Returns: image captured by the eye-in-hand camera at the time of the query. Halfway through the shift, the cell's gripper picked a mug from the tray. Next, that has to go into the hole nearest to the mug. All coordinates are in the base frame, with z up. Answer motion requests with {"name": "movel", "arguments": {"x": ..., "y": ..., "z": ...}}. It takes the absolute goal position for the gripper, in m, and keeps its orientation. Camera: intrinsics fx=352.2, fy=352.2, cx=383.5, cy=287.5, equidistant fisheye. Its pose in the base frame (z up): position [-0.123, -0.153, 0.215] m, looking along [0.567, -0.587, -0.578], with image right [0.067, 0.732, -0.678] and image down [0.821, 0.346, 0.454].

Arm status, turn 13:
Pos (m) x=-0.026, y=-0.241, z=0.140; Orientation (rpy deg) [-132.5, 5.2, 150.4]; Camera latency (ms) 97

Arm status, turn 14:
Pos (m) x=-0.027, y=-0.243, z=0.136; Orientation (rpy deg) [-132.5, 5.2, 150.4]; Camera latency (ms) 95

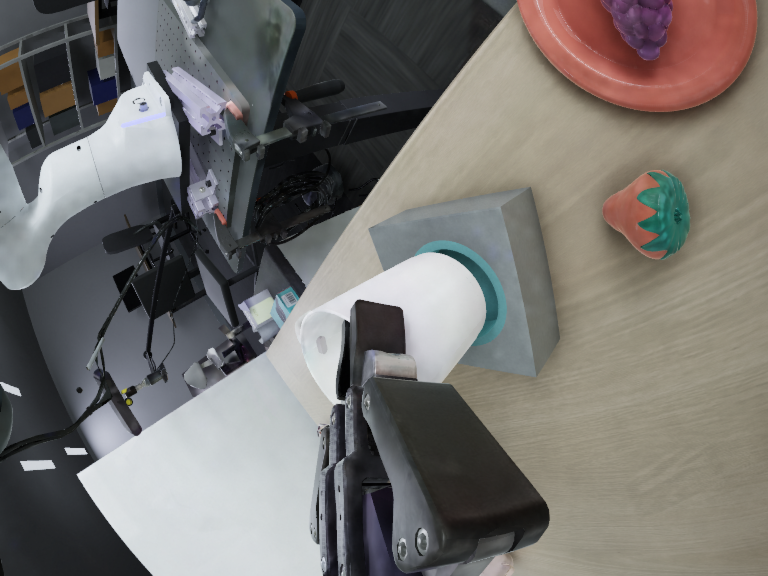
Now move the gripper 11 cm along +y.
{"name": "movel", "arguments": {"x": -0.027, "y": -0.133, "z": 0.136}}
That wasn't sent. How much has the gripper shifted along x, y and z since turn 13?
x=-0.001, y=-0.002, z=-0.004
